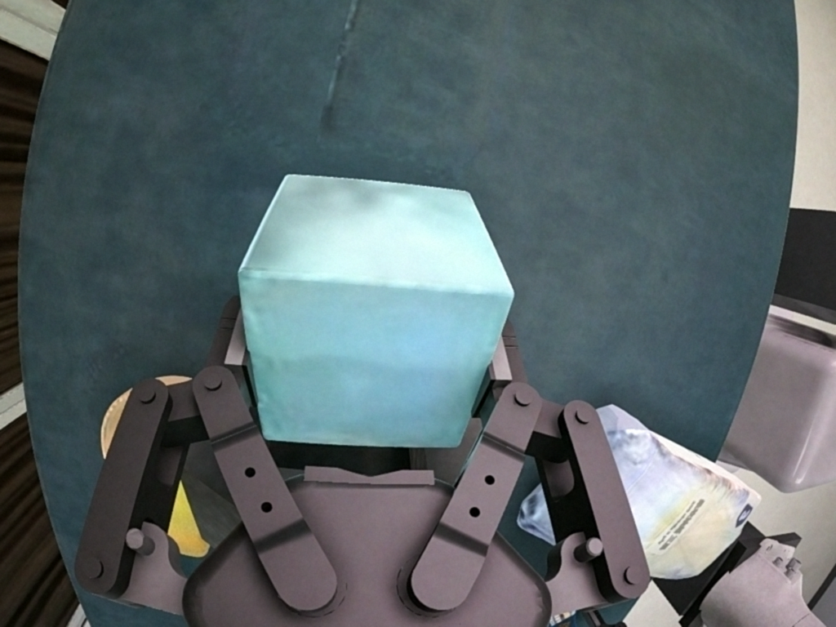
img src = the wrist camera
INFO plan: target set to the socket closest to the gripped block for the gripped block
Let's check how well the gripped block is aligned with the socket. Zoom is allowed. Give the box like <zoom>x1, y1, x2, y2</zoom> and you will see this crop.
<zoom>130, 140, 560, 570</zoom>
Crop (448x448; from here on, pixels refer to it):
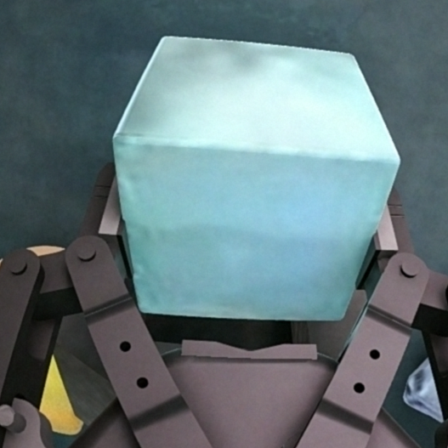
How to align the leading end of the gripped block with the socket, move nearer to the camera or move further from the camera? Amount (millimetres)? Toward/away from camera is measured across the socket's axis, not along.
Further, 2.9 mm
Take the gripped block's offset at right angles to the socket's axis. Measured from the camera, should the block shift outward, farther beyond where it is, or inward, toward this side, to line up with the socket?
Outward
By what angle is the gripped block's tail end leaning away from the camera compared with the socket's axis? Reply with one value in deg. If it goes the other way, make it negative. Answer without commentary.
-11
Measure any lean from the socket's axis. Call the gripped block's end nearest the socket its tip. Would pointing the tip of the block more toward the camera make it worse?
No
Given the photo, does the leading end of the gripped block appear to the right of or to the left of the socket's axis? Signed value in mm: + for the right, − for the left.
8.0
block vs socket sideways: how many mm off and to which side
8.0 mm, right
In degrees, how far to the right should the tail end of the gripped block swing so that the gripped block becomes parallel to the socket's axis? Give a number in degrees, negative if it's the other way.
1
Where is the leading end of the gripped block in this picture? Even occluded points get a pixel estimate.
[242, 248]
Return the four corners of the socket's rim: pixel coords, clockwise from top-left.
[151, 235], [296, 247], [311, 351], [120, 337]
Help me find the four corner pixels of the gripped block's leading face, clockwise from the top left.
[164, 188], [321, 198], [343, 322], [138, 313]
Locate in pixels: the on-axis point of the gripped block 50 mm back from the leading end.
[252, 142]
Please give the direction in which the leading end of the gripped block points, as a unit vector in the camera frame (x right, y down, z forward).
[-0.15, 0.78, 0.61]
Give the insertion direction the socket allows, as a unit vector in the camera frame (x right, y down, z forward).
[-0.14, 0.88, 0.45]
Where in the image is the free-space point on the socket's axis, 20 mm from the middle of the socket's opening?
[221, 250]
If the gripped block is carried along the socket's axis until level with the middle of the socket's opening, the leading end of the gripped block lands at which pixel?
[238, 293]
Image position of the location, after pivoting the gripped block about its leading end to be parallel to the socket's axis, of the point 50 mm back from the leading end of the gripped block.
[254, 129]
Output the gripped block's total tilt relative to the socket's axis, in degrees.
11°
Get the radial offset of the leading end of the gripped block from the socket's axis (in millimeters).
8.5 mm
